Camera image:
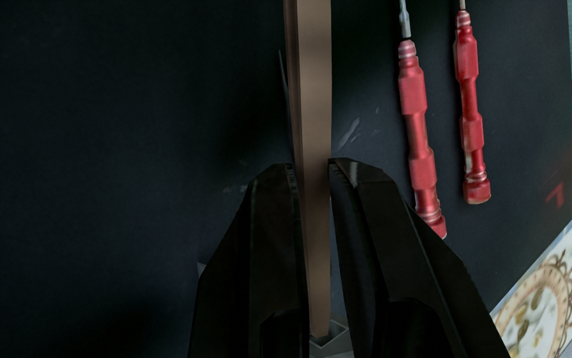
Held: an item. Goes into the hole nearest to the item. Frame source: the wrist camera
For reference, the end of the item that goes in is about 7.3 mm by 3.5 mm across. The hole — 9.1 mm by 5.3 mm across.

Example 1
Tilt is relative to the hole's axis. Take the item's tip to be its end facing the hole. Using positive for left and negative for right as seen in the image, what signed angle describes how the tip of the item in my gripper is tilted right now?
2.1°

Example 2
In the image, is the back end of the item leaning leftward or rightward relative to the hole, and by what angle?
Rightward, 2.1°

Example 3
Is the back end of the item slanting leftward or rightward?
It slants rightward.

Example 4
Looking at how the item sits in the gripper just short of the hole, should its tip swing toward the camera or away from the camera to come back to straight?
Its tip should swing 14.4° away from the camera.

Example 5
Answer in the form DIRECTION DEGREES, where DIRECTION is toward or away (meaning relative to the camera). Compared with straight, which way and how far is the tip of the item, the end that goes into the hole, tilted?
toward 14.4

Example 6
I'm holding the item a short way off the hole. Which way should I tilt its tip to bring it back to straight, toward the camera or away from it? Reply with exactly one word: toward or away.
away

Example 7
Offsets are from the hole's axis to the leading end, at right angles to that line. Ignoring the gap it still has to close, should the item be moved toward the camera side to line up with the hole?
No

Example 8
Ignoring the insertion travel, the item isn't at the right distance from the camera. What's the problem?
It's too close to the camera.

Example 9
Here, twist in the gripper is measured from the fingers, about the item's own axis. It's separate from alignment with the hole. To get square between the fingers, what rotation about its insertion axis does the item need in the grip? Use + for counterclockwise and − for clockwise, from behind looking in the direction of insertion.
-26.9°

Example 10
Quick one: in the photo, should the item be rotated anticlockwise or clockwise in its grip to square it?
It should be rotated clockwise in its grip.

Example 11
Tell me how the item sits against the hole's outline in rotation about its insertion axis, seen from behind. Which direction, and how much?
Clockwise, 13.1 degrees

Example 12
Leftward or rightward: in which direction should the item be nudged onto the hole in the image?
Rightward
